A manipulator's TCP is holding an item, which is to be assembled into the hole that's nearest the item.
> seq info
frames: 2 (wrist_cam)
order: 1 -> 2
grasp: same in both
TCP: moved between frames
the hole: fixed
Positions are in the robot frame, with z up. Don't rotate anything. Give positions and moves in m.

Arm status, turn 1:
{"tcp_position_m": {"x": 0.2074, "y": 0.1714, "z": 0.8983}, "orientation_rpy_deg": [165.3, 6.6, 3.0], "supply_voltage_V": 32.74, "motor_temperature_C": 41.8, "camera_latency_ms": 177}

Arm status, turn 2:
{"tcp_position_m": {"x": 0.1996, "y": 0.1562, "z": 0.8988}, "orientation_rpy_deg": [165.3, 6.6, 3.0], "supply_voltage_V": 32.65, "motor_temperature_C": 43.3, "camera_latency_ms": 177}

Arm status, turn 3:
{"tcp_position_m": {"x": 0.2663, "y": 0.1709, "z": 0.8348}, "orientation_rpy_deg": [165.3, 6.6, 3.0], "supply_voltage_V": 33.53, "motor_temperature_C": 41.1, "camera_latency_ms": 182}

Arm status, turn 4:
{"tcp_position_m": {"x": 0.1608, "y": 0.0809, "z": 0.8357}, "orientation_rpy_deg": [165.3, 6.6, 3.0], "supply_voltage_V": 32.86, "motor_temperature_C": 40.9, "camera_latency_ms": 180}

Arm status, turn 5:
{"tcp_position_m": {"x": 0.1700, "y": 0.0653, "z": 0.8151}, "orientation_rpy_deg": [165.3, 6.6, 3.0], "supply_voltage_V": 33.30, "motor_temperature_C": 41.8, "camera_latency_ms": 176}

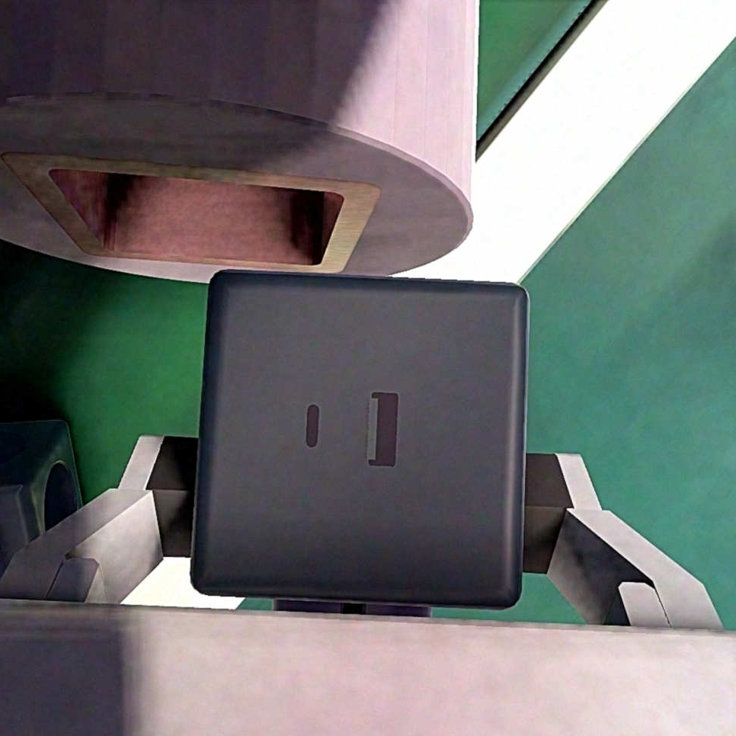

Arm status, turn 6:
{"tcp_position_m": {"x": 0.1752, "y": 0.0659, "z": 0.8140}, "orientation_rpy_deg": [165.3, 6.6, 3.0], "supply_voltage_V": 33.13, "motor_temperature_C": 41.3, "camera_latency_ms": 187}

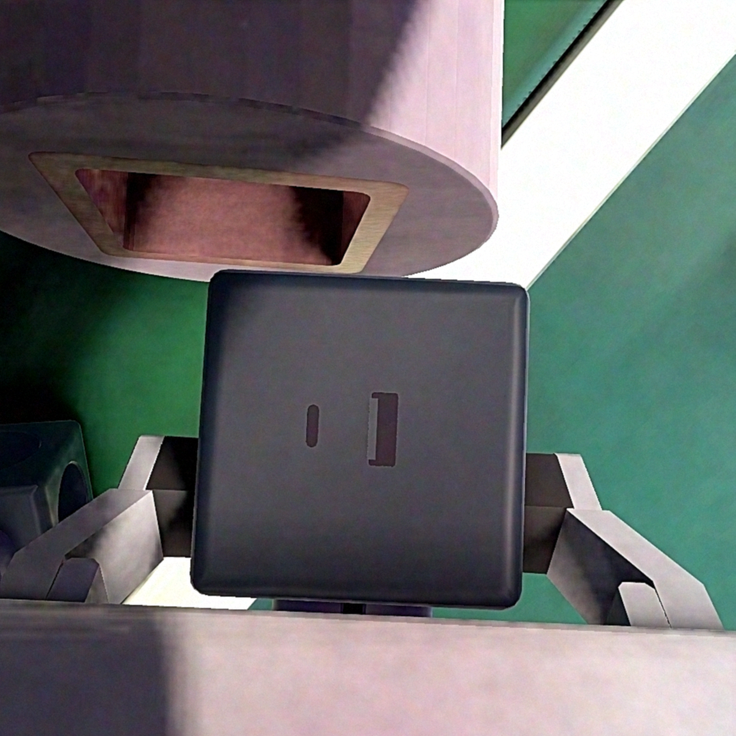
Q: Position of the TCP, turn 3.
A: {"x": 0.2663, "y": 0.1709, "z": 0.8348}
